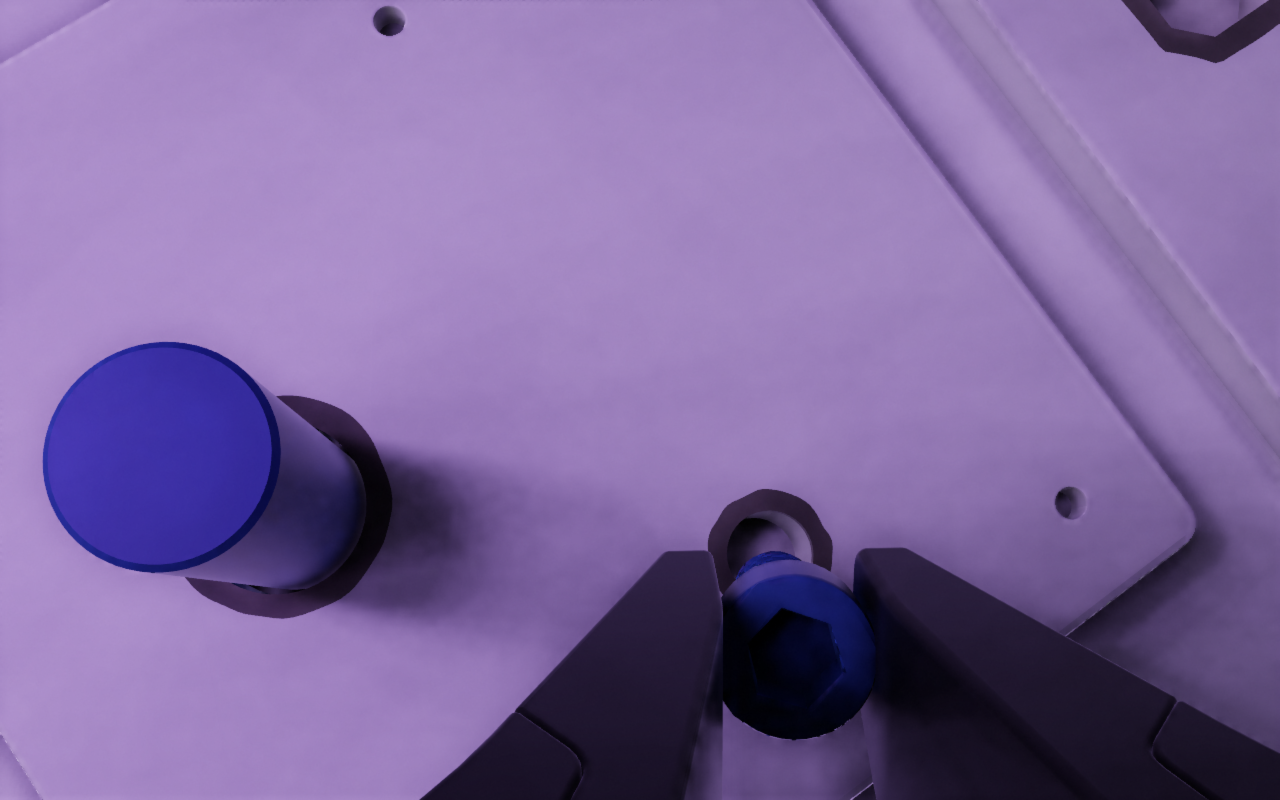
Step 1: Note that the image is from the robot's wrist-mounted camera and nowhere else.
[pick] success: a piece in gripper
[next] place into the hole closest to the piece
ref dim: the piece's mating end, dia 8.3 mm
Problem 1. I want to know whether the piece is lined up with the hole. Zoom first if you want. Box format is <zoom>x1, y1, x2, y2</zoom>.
<zoom>650, 470, 900, 720</zoom>
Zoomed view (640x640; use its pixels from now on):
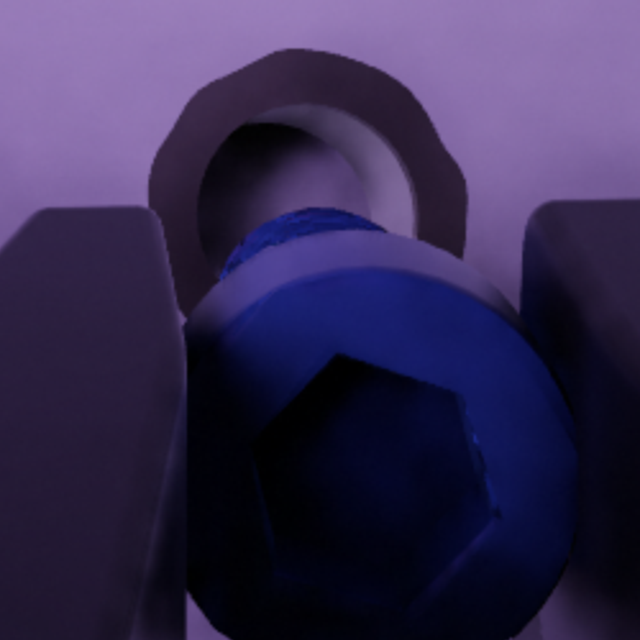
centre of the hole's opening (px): [307, 215]
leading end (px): [318, 312]
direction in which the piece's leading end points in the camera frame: [0.05, -0.01, 1.00]
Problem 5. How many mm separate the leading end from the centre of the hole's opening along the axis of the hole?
Unclear from nearly end-on: probably 0 to 14 mm. A look from the side would help.
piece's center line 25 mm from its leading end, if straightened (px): [460, 292]
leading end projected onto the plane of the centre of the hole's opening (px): [299, 314]
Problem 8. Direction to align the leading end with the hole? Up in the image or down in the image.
up
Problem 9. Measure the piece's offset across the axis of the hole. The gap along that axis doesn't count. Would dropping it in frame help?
No
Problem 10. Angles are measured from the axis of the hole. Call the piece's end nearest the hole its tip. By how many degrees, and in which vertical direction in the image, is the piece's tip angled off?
10° up
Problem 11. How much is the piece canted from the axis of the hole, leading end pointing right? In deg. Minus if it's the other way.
7
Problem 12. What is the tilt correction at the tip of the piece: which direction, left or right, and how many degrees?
Left, 7°
